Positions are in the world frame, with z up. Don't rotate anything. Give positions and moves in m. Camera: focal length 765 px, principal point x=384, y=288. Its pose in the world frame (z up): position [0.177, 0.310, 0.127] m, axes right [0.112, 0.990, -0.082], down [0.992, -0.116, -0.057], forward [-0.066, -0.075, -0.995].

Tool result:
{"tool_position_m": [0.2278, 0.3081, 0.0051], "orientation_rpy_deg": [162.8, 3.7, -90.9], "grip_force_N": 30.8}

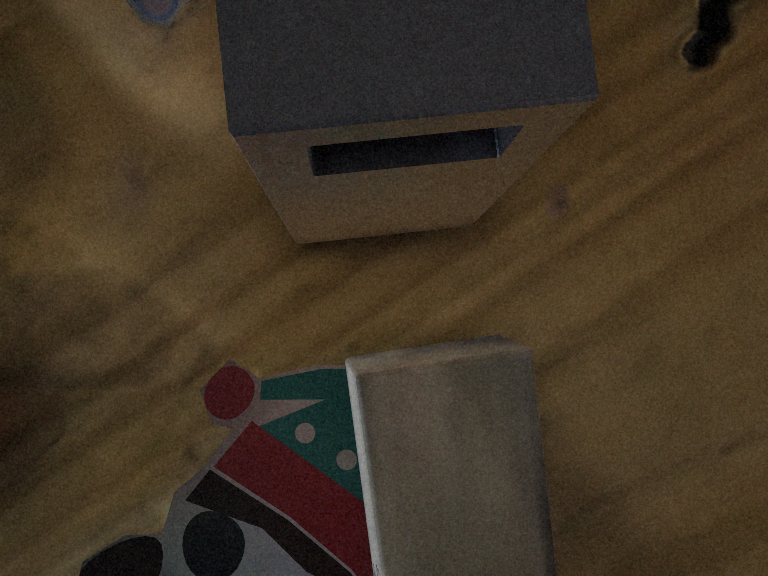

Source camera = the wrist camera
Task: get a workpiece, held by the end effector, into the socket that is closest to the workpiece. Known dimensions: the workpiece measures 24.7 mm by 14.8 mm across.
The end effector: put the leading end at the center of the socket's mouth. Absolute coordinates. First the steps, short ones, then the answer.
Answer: Now at [0.2278, 0.3081, 0.0051]
Move by [-0.0257, 0.0004, 0.0149]
x: 0.2278 - 0.0257 = 0.2021
y: 0.3081 + 0.0004 = 0.3085
z: 0.0051 + 0.0149 = 0.0200
So: [0.2021, 0.3085, 0.0200]
